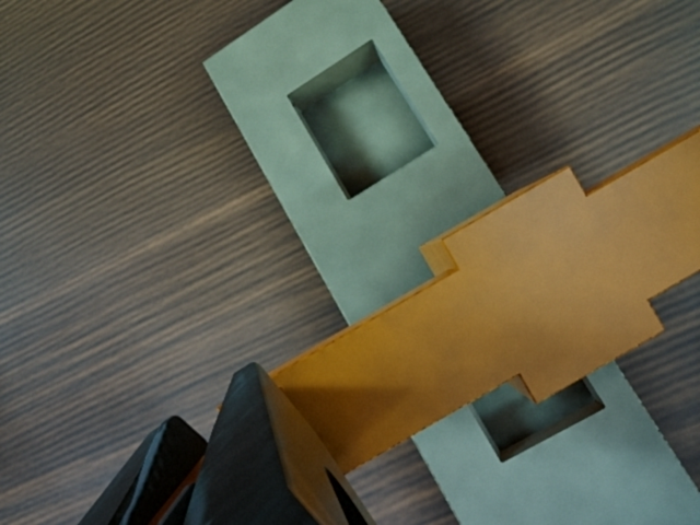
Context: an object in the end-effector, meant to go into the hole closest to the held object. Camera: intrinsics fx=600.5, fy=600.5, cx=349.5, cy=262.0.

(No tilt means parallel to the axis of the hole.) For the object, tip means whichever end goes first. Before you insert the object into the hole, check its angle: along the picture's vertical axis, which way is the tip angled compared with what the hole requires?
Up
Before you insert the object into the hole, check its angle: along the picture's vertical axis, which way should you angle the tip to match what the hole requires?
Down
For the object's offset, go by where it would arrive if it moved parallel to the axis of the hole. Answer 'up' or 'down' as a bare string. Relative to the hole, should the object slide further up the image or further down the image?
down
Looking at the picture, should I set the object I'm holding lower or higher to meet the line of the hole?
lower
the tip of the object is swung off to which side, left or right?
left
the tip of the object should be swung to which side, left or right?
right
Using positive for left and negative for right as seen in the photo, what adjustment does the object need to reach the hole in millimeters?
-1.9 mm
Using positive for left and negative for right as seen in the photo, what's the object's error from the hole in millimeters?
+1.9 mm
